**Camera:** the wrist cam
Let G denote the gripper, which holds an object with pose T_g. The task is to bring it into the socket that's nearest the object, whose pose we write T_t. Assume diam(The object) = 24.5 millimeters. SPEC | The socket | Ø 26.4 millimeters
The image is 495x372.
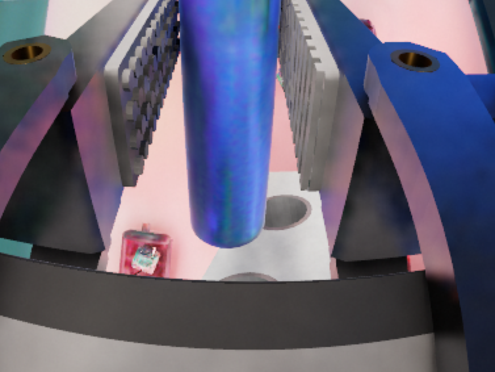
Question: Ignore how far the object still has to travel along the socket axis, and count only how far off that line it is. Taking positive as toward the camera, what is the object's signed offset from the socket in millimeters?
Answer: -3 mm
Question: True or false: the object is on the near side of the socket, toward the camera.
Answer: False
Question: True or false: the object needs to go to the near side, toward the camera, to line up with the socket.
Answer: True
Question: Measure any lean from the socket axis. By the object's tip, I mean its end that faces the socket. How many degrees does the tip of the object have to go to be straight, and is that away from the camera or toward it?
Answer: 15°, toward the camera
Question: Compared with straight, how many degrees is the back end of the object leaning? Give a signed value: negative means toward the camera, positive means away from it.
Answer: -15°
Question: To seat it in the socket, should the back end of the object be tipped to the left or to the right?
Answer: left
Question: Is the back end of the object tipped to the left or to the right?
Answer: right
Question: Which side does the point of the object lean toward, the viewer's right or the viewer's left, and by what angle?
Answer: The viewer's left, 8°
